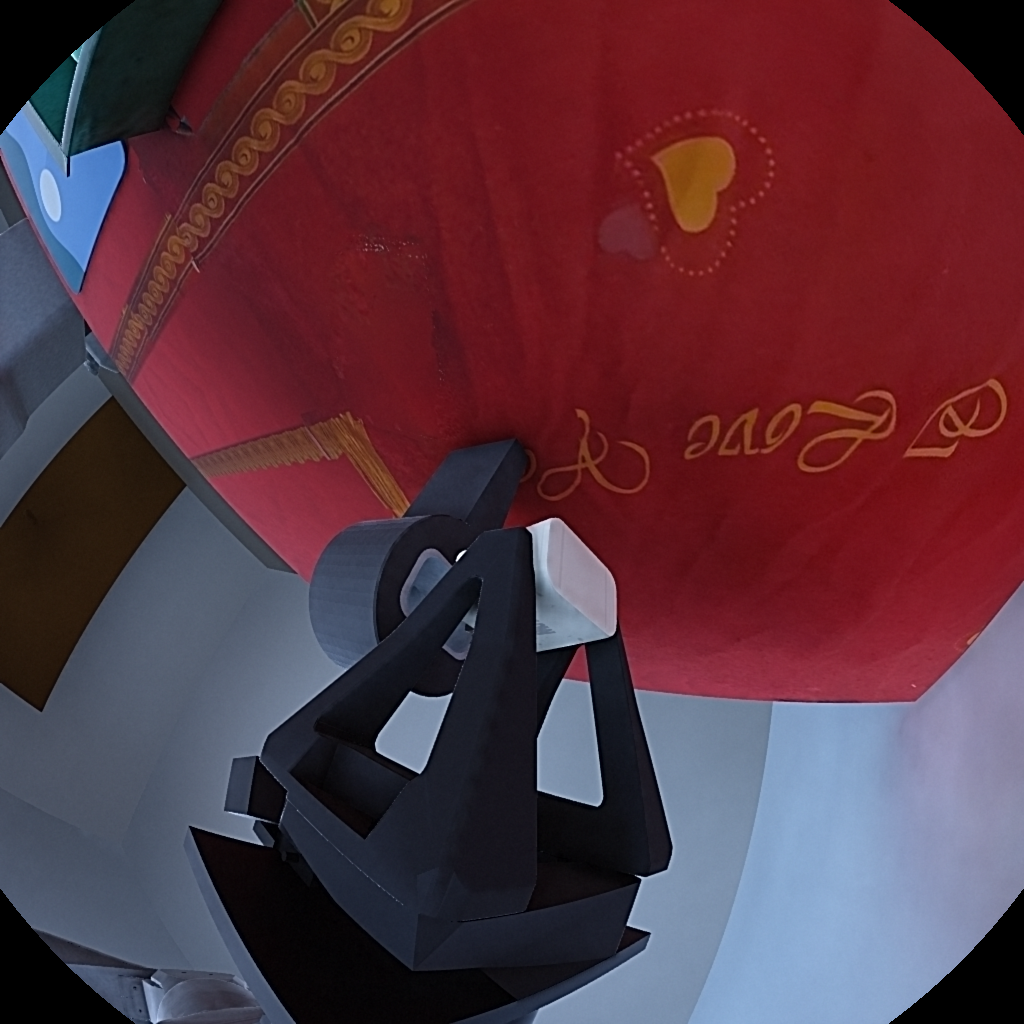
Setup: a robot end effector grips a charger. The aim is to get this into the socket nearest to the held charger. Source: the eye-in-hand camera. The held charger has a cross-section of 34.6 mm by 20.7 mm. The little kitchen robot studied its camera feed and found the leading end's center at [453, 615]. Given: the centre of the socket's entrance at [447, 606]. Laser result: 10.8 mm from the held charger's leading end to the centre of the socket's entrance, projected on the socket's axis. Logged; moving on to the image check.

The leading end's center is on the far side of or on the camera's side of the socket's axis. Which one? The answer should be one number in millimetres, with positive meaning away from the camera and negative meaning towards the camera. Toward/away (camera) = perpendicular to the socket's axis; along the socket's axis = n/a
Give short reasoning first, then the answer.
Leading end at [453, 615], socket at [447, 606]
Gap along the axis ≈ 10.8 mm
Pushed straight in, it lands at [428, 612]
Its miss has a component of 18.3 px towards the camera
Scale that way ≈ 2.1 px/mm
Offset = 18.3 / 2.1 = 8.7 mm
=> -8.7
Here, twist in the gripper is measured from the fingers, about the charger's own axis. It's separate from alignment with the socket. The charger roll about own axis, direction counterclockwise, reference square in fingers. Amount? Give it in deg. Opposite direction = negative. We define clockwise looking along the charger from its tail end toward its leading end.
-2
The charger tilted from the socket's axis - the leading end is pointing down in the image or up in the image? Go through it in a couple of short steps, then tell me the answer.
Leading end at [453, 615]
30 mm back along its center line: [534, 594]
If it were straight, that would be at [538, 622]
The difference has a component of 28.4 px up in the image
At about 3.76 px/mm, that's 28.4 / 3.76 = 7.6 mm
Its tail end leans asin(7.6 / 30) = 15° that way, so its leading end points down in the image
=> down
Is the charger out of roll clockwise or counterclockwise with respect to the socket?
counterclockwise
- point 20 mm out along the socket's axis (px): [495, 611]
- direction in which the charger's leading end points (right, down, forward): [-0.79, 0.32, 0.52]
